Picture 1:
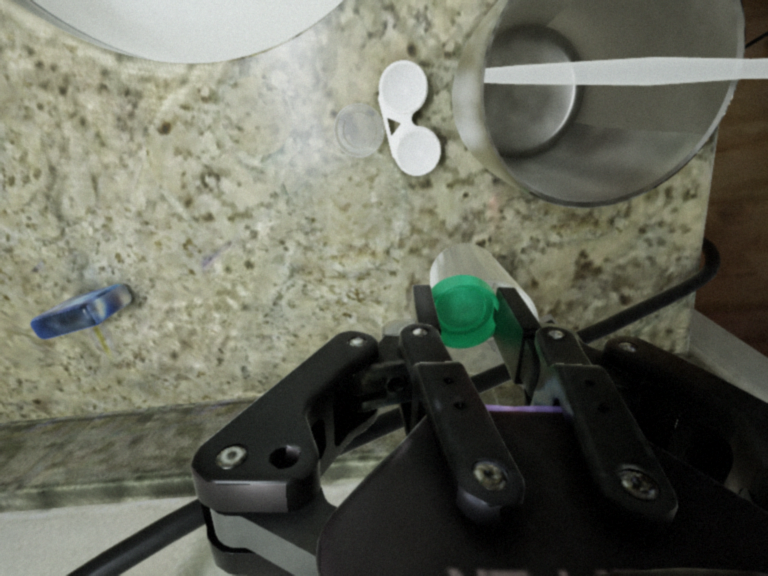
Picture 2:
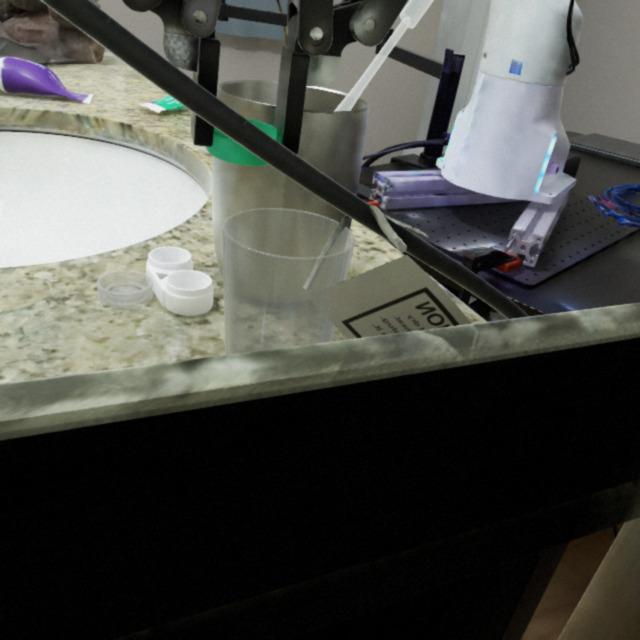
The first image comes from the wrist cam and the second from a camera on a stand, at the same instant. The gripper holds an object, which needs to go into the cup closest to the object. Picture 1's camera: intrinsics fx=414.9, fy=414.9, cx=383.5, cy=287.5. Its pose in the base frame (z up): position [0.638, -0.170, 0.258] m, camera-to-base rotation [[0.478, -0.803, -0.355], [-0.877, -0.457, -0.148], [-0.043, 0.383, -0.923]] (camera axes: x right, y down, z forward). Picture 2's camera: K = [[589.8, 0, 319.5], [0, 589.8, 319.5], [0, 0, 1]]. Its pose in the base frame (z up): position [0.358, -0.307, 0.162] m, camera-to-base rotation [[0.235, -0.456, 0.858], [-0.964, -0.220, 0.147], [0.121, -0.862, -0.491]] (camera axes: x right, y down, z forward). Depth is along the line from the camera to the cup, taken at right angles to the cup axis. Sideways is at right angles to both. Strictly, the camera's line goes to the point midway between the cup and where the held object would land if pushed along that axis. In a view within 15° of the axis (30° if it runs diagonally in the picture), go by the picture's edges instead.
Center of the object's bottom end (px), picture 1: [459, 306]
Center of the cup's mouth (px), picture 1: [484, 329]
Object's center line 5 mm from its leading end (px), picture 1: [461, 312]
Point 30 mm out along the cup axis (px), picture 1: [496, 363]
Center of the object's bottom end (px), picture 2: [243, 152]
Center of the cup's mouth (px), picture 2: [289, 230]
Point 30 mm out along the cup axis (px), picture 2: [297, 155]
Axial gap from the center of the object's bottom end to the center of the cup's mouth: 23.9 mm
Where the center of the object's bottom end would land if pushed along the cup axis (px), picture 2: [240, 209]
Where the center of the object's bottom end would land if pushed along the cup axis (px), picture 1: [453, 284]

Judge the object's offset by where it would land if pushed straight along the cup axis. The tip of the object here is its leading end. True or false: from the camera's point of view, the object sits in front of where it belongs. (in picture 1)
True

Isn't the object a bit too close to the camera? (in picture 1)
Yes

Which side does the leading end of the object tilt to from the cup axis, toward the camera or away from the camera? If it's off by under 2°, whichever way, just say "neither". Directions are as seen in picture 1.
Toward

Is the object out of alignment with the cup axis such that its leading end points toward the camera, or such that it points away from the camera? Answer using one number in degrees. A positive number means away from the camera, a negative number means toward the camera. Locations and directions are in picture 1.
-6

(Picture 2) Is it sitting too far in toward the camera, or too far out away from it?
Too far out away from it

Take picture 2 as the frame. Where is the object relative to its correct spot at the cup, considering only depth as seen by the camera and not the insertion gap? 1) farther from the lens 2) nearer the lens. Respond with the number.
1
